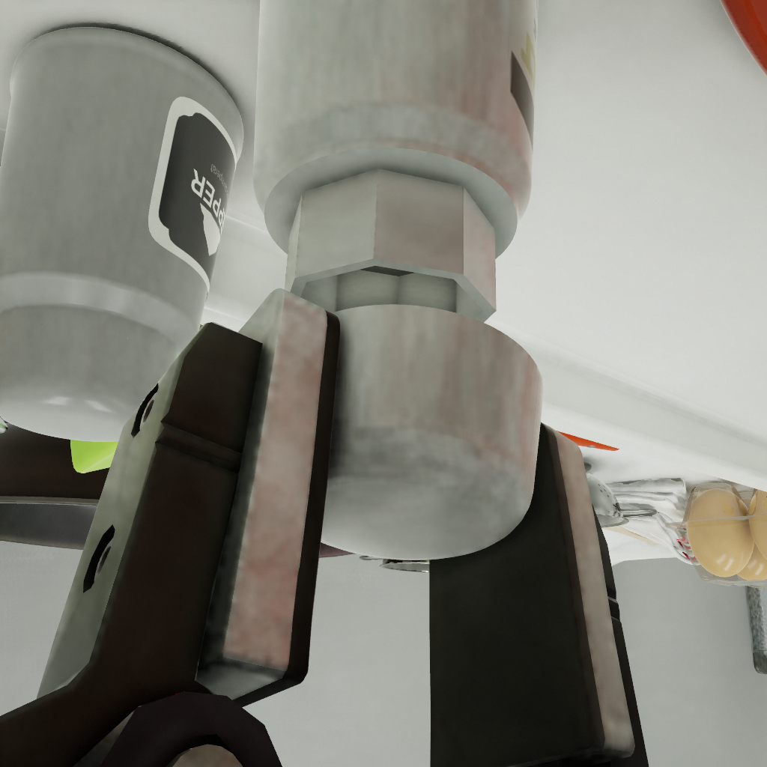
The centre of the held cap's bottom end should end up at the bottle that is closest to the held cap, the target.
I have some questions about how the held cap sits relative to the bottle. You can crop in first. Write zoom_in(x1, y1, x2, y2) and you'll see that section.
zoom_in(280, 250, 700, 670)
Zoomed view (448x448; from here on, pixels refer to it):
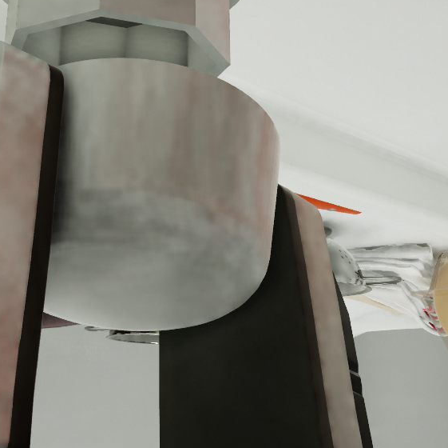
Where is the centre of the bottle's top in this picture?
(113, 66)
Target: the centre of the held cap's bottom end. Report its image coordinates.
(132, 154)
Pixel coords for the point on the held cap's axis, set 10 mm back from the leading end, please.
(125, 234)
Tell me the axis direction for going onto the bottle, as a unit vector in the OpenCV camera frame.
[0.04, -0.94, 0.33]
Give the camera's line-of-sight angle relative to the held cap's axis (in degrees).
57°
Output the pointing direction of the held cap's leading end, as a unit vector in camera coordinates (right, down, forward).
[0.09, -0.82, 0.56]
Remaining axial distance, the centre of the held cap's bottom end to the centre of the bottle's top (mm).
10.5 mm
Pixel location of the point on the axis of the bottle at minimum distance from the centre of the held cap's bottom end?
(110, 152)
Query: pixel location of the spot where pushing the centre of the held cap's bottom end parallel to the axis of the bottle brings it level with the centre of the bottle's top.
(134, 67)
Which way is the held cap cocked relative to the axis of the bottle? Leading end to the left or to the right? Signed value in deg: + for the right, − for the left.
+3
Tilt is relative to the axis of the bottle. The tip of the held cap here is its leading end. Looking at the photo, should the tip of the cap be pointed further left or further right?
It should be pointed further left.
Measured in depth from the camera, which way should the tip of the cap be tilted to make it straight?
Toward the camera
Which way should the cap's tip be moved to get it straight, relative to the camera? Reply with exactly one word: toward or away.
toward
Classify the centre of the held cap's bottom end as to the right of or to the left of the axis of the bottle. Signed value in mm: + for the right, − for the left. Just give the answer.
+2.4
